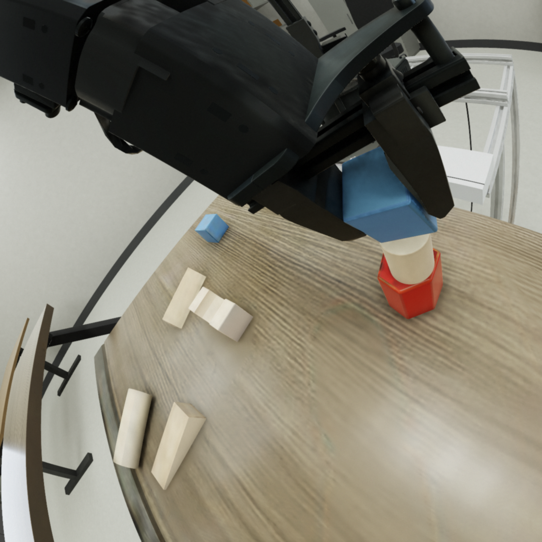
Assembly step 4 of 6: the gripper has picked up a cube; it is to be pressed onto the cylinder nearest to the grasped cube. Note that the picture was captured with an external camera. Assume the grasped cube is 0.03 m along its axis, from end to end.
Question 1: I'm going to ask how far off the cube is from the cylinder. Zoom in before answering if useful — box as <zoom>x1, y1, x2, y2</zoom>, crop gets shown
<zoom>310, 110, 530, 330</zoom>
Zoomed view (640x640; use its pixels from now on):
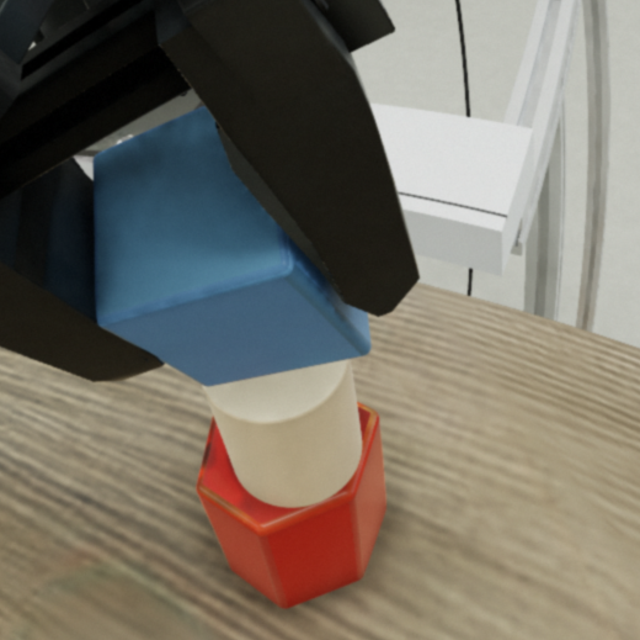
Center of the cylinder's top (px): (272,357)
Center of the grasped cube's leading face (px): (278,288)
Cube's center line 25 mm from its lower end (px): (197,217)
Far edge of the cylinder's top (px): (257,302)
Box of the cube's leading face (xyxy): [196, 185, 374, 391]
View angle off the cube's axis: 35°
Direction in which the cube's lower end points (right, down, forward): [0.79, 0.21, 0.58]
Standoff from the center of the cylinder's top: 22.0 mm
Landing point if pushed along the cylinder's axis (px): (301,377)
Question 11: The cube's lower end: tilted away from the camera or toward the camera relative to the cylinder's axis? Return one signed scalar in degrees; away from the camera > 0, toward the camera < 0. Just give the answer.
16
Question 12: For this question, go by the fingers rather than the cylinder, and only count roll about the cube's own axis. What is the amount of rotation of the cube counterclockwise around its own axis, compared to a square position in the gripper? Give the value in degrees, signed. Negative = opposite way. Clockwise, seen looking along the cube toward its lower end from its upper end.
-6
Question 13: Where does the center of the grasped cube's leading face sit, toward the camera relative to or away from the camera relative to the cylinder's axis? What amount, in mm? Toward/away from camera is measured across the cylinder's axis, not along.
Toward, 6.4 mm
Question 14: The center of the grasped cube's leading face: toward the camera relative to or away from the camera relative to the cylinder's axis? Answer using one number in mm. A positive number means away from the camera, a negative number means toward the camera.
-6.4
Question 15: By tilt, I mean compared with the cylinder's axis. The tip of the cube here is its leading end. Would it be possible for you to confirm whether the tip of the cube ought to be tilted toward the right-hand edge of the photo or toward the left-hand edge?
It ought to be tilted toward the left-hand edge.
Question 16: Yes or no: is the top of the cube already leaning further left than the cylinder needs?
yes
